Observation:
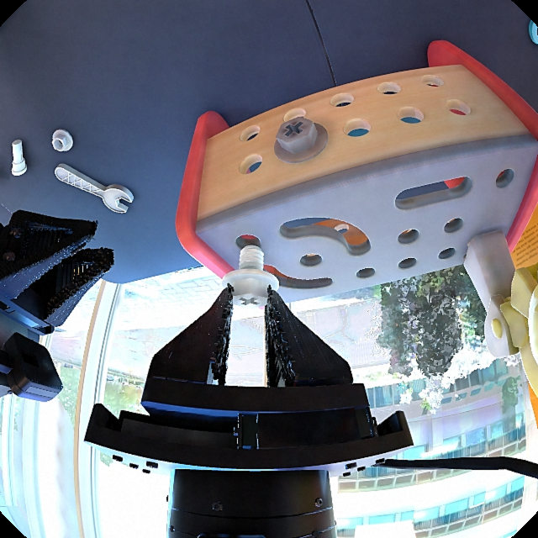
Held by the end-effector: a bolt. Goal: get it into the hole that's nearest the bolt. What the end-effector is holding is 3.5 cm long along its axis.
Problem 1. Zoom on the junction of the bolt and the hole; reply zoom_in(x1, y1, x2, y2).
zoom_in(200, 210, 310, 320)
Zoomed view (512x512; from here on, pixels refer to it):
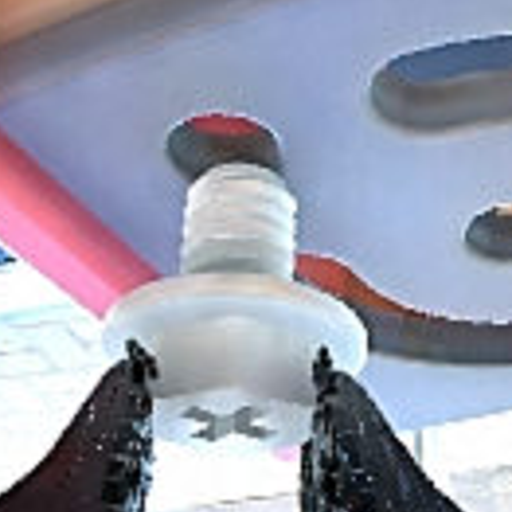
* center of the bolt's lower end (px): (238, 189)
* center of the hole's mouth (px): (222, 151)
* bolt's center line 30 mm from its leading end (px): (228, 387)
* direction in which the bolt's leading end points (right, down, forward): [0.01, -0.86, 0.51]
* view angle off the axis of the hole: 53 degrees
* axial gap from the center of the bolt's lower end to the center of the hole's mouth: 2.3 mm
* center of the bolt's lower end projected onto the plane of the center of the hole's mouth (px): (239, 176)
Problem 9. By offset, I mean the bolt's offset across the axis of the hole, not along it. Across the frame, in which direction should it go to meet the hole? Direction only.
left
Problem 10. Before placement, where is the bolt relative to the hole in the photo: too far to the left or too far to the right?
It's too far to the right.
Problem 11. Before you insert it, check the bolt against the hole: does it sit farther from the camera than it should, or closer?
Farther
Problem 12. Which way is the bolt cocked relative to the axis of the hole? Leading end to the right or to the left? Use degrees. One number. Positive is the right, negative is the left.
0
